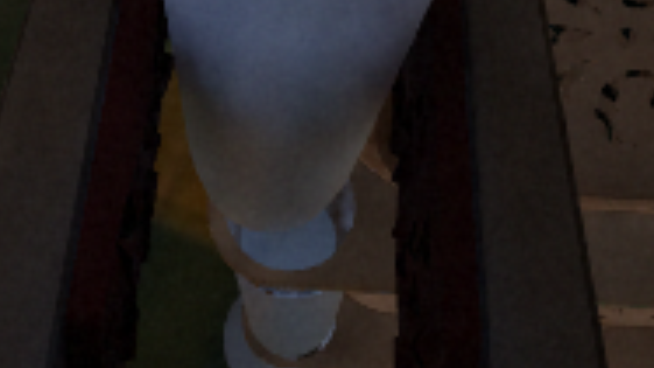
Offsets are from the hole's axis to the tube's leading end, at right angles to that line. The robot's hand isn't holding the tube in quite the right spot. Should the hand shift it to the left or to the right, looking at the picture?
It should shift it to the right.
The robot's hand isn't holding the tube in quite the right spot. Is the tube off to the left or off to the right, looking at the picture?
It's off to the left.
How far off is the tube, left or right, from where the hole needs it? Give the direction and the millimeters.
2.6 mm left
